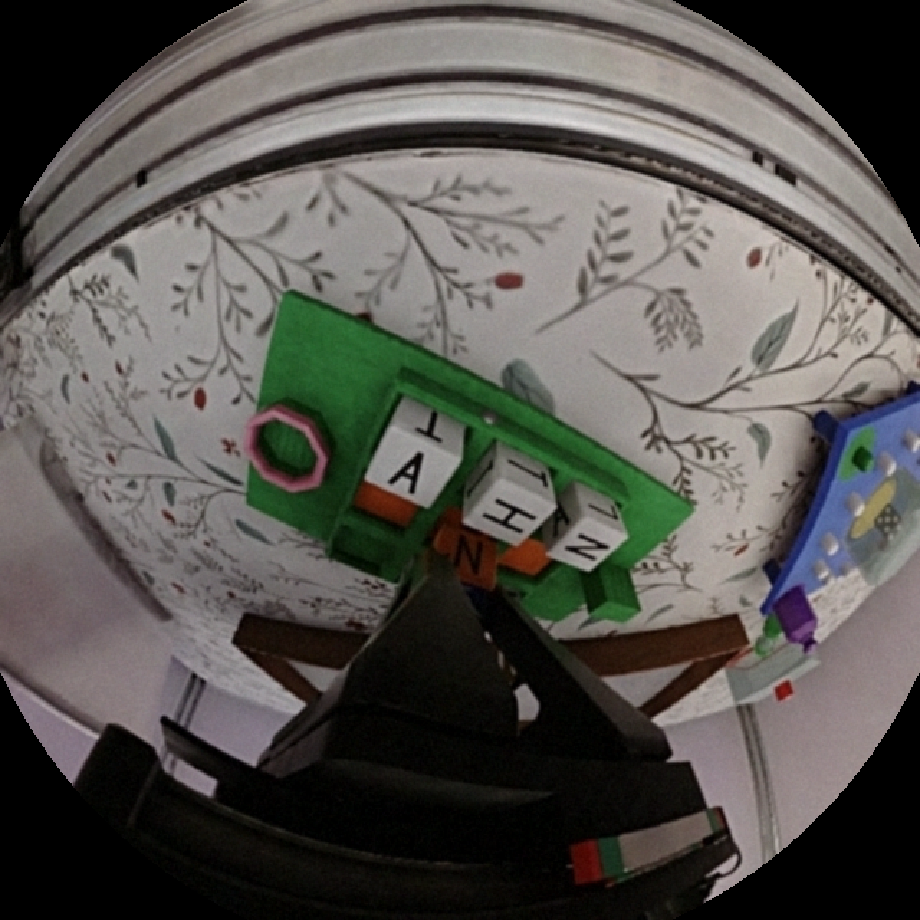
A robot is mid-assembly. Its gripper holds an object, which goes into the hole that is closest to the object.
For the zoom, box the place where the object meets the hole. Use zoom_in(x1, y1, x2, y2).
zoom_in(380, 460, 530, 610)
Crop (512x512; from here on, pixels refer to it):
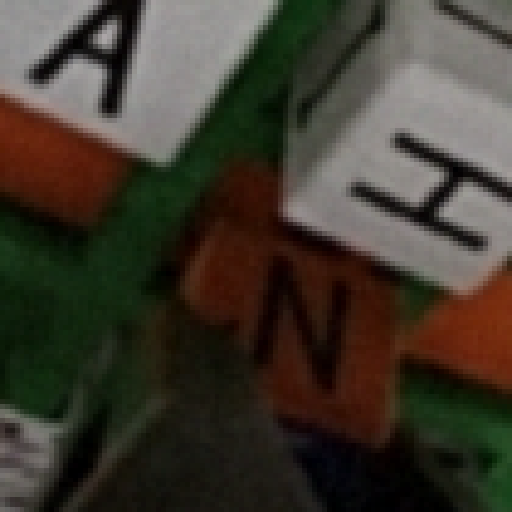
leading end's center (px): [276, 307]
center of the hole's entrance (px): [280, 268]
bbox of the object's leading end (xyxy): [155, 207, 408, 393]
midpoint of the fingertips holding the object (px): [244, 401]
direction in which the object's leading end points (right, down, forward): [0.14, -0.53, 0.84]
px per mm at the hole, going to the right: 9.4
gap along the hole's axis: 5.9 mm
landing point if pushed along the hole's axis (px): [280, 265]
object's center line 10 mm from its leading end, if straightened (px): [270, 385]
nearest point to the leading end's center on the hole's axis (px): [277, 310]

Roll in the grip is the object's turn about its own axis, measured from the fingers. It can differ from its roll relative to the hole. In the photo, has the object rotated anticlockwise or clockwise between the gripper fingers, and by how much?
It has rotated 13° anticlockwise between the fingers.

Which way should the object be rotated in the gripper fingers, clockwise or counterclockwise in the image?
Clockwise

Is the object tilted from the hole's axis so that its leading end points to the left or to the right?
right

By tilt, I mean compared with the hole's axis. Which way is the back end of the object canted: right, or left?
It's canted left.

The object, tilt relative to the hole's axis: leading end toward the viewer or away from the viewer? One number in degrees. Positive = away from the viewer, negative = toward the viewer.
+2

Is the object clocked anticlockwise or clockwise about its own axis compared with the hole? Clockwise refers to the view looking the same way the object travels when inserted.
anticlockwise

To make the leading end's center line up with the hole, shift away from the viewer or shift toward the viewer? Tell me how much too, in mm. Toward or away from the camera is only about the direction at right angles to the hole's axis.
away, 0.4 mm

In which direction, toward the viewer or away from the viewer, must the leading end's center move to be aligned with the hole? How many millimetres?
away, 0.4 mm
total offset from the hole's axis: 0.4 mm
